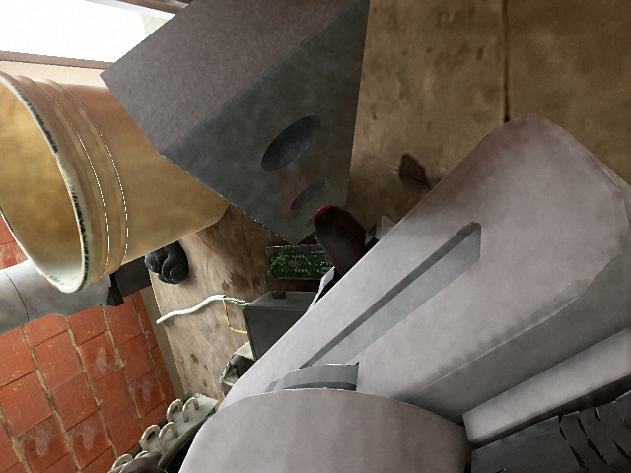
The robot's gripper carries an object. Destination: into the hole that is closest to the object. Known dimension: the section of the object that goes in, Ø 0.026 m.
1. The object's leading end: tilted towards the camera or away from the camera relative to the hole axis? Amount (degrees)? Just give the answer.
away, 14°

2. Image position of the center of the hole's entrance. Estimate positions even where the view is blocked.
[308, 194]

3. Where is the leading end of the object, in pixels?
[321, 210]

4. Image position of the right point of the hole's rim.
[326, 179]

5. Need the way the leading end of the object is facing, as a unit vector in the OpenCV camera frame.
[-0.54, -0.75, 0.37]

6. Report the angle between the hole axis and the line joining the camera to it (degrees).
76°

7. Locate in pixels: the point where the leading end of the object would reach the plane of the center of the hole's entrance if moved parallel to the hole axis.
[308, 194]

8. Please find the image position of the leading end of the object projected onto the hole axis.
[321, 210]
